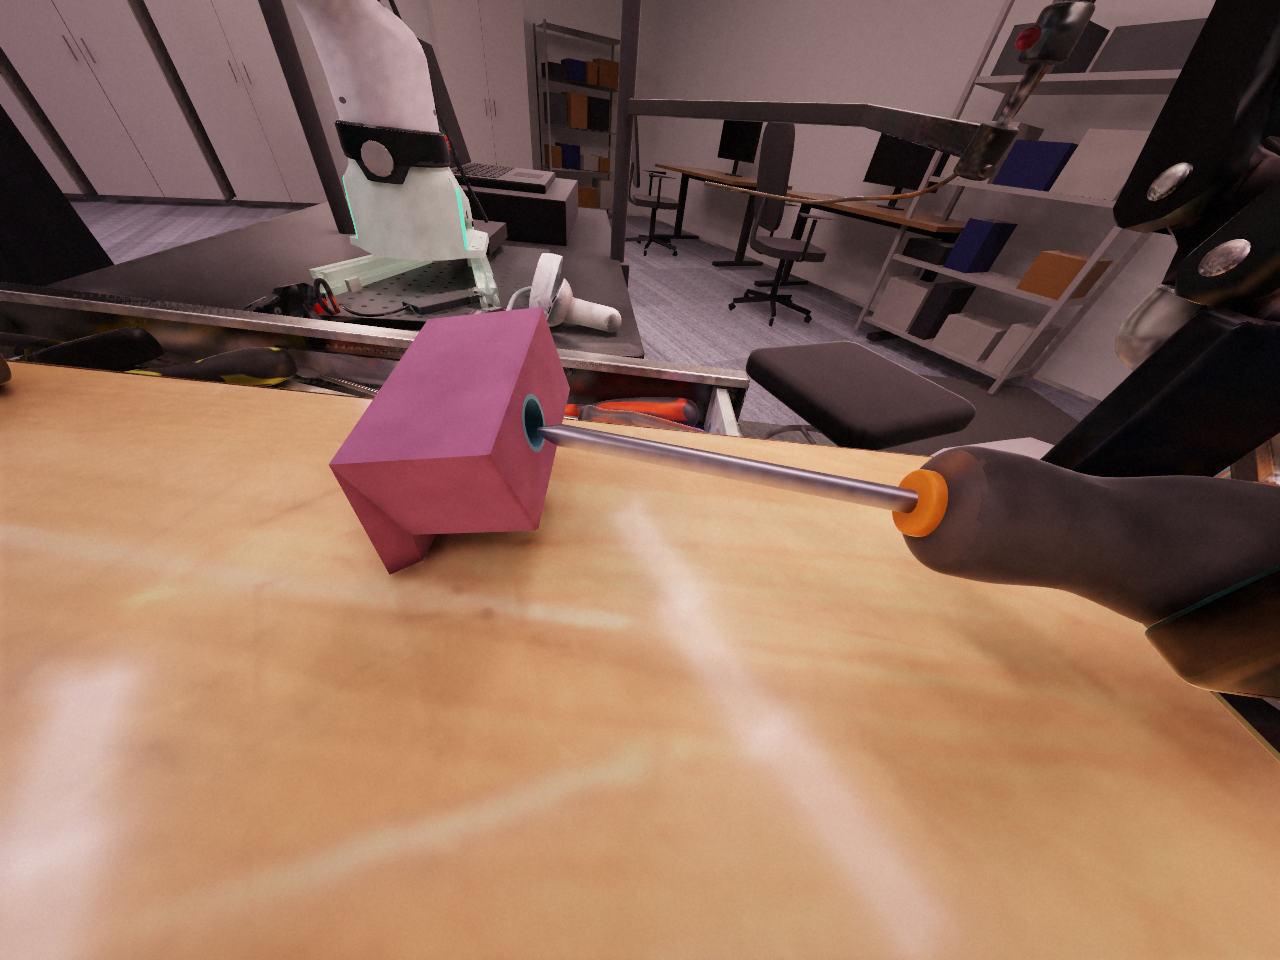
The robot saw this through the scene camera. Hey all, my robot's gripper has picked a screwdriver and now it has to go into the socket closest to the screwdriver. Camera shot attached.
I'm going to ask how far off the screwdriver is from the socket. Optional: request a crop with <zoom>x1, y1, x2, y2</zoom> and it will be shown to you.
<zoom>480, 320, 680, 520</zoom>
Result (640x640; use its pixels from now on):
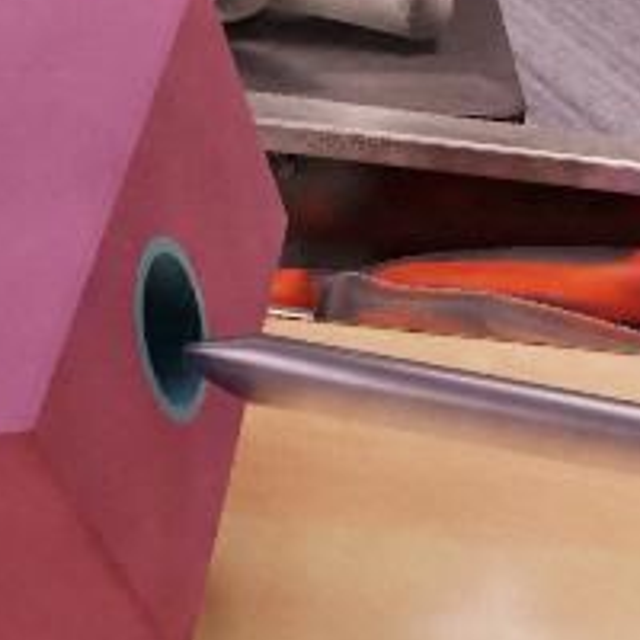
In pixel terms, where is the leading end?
(186, 354)
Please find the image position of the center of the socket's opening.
(174, 330)
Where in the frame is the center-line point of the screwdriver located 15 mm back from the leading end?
(426, 403)
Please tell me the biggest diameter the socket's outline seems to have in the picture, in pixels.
156
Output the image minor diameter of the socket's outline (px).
58
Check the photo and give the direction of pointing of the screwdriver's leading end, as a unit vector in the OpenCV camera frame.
[-0.98, -0.20, 0.09]
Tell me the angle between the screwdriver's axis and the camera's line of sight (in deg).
69.5
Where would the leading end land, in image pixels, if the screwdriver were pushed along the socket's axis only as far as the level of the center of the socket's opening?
(161, 356)
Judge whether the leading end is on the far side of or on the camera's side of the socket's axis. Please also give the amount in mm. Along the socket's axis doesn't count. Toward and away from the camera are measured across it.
2.6 mm to the camera's side
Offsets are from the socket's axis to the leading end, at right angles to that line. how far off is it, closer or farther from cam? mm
closer, 2.6 mm
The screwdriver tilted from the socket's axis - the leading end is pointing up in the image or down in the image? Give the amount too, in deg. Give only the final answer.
14.7 deg up
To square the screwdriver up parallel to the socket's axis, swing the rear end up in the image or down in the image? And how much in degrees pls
14.7 deg up
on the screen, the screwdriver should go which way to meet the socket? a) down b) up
b
